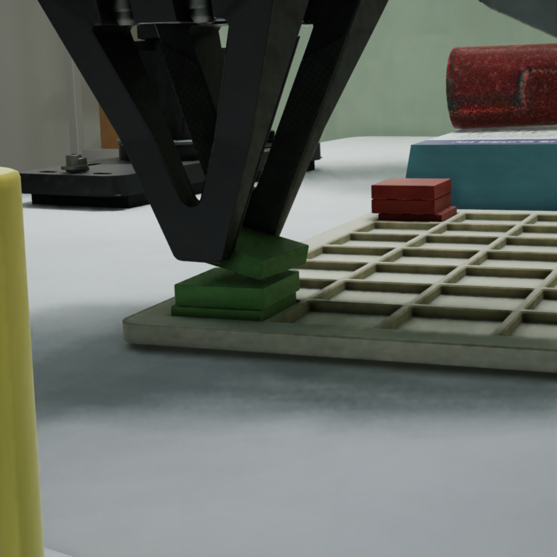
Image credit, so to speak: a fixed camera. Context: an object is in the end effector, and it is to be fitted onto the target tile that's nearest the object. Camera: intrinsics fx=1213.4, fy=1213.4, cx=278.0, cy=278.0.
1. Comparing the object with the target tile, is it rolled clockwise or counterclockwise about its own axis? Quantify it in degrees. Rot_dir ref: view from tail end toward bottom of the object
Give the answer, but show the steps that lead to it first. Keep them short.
Across its bottom, its midline runs from (203, 246) to (283, 272)
Matched to the target tile, that would run from (200, 247) to (286, 270)
So it's rolled about 7° clockwise
Answer: 7° clockwise

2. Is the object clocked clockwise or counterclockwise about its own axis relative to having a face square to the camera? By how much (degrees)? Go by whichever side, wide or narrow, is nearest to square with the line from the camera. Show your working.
Across its bottom, its midline runs from (203, 246) to (283, 272)
Square to the camera, that would run from (195, 251) to (289, 266)
So it's rolled about 29° clockwise
Answer: 29° clockwise

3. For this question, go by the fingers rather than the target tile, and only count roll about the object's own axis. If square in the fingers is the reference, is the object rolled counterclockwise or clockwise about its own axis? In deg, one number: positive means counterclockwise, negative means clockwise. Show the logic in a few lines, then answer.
Across its bottom, its midline runs from (203, 246) to (283, 272)
Square in the fingers, that would run from (202, 247) to (284, 271)
So it's rolled about 2° clockwise
Answer: -2

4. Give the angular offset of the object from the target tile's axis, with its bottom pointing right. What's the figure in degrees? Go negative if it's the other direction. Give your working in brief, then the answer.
Bottom at (242, 259)
10 mm back along its center line: (248, 222)
If it were straight, that would be at (241, 221)
The difference has a component of 7.2 px right
At about 3.83 px/mm, that's 7.2 / 3.83 = 1.9 mm
Its tail end leans asin(1.9 / 10) = 11° that way, so its bottom points left
Answer: -11

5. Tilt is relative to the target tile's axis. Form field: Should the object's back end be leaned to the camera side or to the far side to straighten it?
The back end should be leaned 6° to the far side.

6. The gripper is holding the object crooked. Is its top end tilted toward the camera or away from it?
toward

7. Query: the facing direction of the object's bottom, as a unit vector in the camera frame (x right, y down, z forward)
[-0.16, 0.95, 0.28]

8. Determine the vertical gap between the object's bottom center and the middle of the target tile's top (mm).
4.3

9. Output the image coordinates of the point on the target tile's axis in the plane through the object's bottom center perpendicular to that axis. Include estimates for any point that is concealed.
(237, 261)

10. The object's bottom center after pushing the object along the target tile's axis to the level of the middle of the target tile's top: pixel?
(243, 275)

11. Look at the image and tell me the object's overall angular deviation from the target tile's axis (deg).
13
